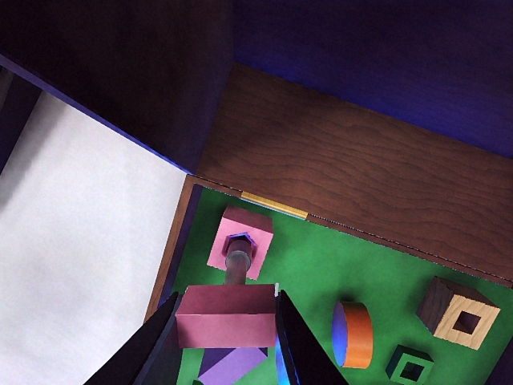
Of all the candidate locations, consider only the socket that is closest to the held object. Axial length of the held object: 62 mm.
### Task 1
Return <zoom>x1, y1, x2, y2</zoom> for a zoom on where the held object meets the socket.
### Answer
<zoom>190, 190, 290, 290</zoom>
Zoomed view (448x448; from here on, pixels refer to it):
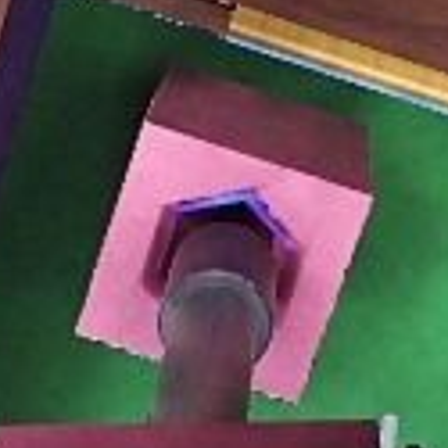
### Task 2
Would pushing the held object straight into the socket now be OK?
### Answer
Yes. It's lined up and straight, so slide it straight in.
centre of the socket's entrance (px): x=222, y=267
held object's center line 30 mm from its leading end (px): x=202, y=402
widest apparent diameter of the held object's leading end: 106 px
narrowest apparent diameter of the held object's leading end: 98 px
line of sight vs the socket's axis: 23 degrees
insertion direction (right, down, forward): [0.02, -0.22, 0.98]
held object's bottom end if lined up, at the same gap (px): x=221, y=270
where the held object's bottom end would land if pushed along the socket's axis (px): x=225, y=267
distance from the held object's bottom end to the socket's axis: 0.3 mm
